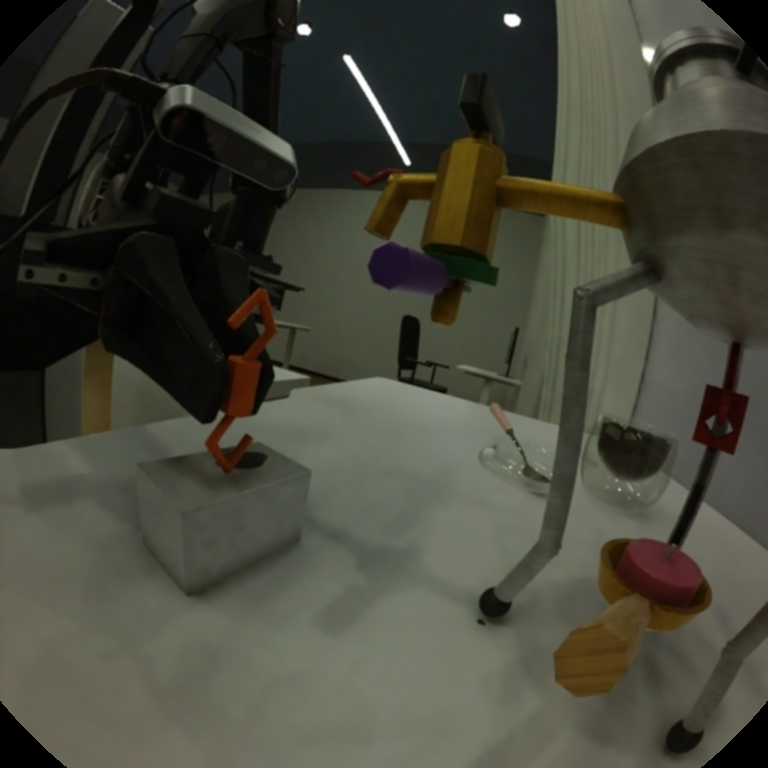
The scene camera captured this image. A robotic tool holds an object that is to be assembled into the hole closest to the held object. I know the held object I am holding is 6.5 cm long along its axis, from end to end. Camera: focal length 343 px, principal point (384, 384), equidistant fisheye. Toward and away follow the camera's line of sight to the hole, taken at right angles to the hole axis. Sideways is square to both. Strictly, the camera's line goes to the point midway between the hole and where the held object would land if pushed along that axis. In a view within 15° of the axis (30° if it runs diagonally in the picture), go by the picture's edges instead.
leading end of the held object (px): (226, 472)
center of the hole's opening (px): (242, 459)
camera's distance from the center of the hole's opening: 14.6 cm
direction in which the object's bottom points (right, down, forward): [-0.28, 0.95, 0.16]
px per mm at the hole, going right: 2.4
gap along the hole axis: 2.4 mm
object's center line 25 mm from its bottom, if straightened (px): (233, 406)
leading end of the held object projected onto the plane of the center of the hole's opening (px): (226, 477)
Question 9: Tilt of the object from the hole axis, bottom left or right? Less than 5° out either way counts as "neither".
neither
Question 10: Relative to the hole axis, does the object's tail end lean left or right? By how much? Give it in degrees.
2° right
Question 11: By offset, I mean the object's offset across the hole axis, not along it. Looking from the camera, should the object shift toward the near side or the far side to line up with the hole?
Far side
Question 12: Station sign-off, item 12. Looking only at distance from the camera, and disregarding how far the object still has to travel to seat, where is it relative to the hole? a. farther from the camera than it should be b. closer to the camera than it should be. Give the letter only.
b
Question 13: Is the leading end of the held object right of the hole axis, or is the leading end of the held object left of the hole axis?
left
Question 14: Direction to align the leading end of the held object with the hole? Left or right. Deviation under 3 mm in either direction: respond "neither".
right
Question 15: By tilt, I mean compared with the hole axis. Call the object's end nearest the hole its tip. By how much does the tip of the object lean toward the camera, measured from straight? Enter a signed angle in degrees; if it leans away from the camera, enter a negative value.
-3°
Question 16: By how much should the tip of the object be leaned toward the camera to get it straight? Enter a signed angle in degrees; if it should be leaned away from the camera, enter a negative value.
3°
